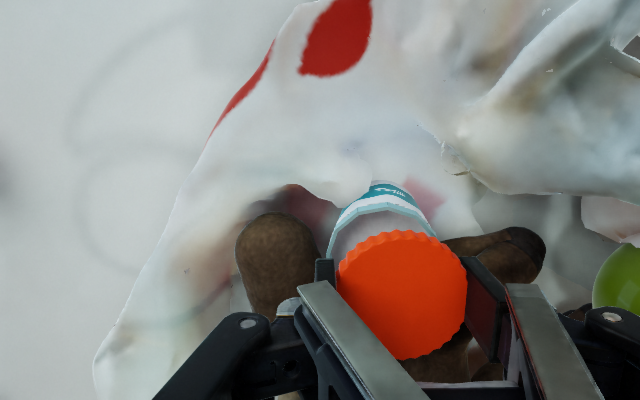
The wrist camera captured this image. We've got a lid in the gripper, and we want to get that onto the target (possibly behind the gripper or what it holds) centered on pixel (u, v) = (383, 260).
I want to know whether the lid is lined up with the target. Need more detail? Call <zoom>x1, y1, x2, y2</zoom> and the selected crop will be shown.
<zoom>260, 150, 510, 400</zoom>
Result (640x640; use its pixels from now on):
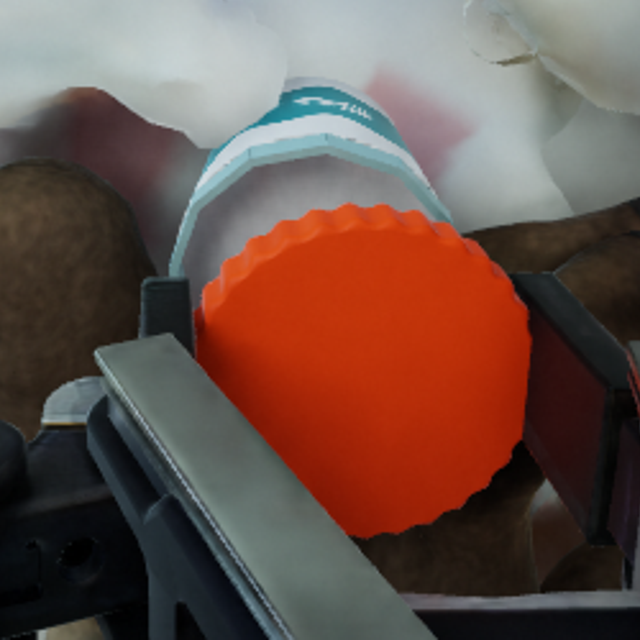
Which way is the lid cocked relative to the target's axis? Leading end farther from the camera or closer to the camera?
farther
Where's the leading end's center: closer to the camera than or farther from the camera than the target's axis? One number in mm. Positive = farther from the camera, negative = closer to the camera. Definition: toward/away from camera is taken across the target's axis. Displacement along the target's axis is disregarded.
9.0
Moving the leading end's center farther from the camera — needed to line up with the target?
no
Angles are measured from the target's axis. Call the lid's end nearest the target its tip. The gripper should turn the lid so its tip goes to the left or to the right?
So the tip goes to the right.
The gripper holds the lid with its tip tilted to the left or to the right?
The tip is tilted to the left.
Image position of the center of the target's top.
(314, 283)
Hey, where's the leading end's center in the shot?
(352, 362)
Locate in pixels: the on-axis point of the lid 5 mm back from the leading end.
(358, 379)
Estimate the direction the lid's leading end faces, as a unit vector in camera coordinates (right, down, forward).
[-0.01, -0.28, 0.96]
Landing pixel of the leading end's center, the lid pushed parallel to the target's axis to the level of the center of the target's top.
(348, 332)
